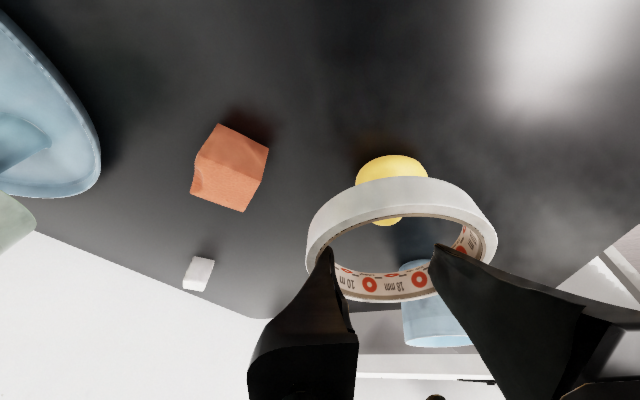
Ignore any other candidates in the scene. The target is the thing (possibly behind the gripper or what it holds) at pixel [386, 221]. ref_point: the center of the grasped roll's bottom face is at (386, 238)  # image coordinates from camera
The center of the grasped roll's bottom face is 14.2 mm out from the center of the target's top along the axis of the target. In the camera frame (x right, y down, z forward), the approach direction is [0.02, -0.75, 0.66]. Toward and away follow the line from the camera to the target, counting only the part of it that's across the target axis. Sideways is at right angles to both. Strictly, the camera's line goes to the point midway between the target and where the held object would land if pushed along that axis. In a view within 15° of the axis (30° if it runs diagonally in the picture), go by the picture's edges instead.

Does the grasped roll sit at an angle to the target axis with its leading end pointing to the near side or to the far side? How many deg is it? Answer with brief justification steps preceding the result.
If it were straight, the grasped roll would be seen about 60° from end-on
It's seen about 54° from end-on
Its back end leans 60 - 54 = 6° to the near side, so its leading end points to the far side
Final answer: 6° to the far side
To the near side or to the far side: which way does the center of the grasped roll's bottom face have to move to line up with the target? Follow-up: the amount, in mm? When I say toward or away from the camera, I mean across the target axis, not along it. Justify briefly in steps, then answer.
Leading end at (386, 238), target at (386, 221)
Gap along the axis ≈ 14.2 mm
Pushed straight on, it lands at (382, 218)
Its miss has a component of 3.4 px to the near side
Scale that way ≈ 0.94 px/mm
Offset = 3.4 / 0.94 = 3.6 mm
Final answer: 3.6 mm to the far side
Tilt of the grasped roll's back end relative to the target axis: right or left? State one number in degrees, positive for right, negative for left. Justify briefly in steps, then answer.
Leading end at (386, 238)
10 mm back along its center line: (390, 254)
If it were straight, that would be at (390, 255)
The difference has a component of 0.5 px right
At about 1.96 px/mm, that's 0.5 / 1.96 = 0.3 mm
Its back end leans asin(0.3 / 10) = 2° that way, so its leading end points left
Final answer: 2
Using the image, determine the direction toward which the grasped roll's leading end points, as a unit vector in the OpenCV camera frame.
[0.03, -0.68, 0.74]
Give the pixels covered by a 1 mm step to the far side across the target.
0.9
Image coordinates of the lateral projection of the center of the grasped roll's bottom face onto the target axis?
(391, 241)
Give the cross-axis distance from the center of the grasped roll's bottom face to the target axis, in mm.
4.3
